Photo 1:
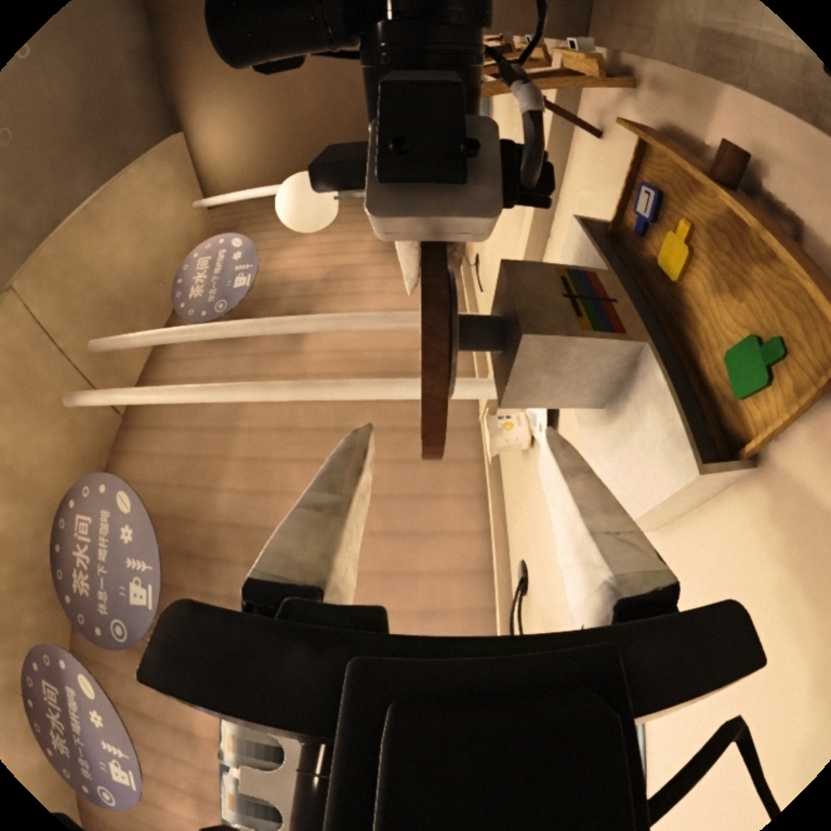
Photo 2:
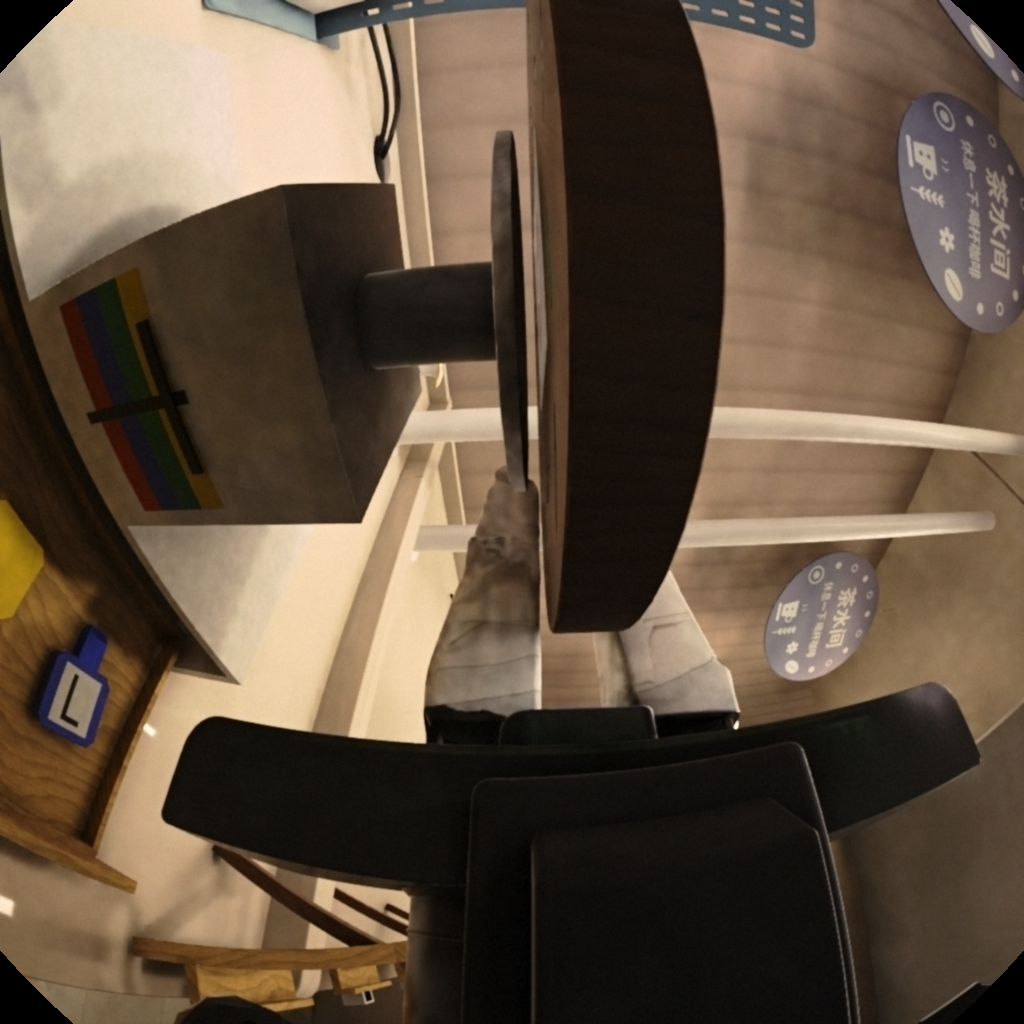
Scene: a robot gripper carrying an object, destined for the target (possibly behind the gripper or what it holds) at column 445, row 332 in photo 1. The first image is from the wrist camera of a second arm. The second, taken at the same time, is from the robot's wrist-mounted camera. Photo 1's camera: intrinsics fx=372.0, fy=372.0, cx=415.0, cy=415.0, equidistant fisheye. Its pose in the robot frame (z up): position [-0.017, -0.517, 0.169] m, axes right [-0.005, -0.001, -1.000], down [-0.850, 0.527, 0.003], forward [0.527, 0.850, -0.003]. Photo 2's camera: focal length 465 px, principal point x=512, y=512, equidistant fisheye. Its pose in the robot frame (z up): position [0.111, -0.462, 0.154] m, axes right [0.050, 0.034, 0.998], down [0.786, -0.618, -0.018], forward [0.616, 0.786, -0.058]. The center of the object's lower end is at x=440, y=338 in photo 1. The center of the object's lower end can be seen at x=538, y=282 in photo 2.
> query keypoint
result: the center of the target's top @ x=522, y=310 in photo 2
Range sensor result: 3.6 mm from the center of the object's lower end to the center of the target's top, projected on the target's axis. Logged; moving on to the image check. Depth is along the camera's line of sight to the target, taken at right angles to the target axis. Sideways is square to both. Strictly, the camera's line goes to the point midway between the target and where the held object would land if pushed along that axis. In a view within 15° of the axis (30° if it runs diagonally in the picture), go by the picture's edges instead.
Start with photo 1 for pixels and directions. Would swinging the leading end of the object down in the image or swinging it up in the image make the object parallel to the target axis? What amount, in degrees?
0 degrees
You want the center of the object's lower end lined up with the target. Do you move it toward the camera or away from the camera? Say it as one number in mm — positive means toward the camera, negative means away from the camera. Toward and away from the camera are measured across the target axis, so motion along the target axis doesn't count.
-5.9
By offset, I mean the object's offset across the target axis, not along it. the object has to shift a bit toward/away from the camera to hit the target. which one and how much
away, 5.9 mm
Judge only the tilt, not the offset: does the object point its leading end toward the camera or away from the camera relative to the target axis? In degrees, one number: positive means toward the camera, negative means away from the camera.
1
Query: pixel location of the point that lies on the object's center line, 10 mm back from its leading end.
x=422, y=338
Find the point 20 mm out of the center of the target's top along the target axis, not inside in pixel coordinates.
x=410, y=332
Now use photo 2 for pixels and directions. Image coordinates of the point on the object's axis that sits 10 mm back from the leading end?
x=587, y=282
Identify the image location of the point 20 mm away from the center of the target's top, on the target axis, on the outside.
x=615, y=310
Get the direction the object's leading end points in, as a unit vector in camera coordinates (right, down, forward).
[-1.00, 0.02, 0.04]
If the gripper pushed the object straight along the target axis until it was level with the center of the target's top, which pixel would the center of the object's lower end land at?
x=521, y=282
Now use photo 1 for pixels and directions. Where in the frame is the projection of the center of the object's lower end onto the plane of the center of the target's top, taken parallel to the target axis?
x=446, y=338
